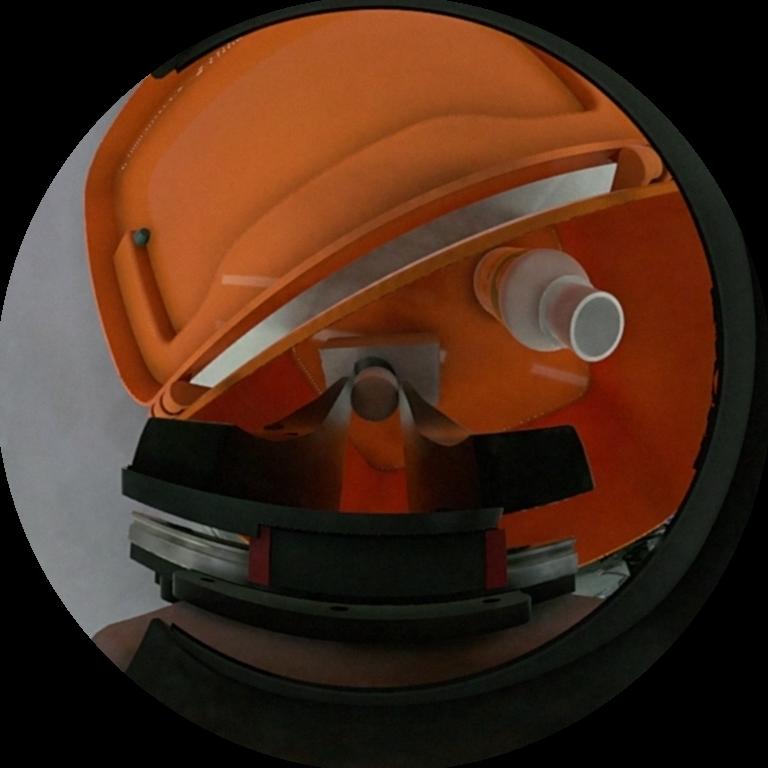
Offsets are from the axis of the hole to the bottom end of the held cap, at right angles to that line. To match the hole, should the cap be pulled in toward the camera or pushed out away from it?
Pulled in
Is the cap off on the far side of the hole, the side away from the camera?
Yes
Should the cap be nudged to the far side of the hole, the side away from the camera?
No
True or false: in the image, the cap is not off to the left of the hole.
True
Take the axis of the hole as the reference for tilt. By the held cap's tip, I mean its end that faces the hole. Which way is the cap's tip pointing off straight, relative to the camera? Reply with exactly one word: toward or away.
away
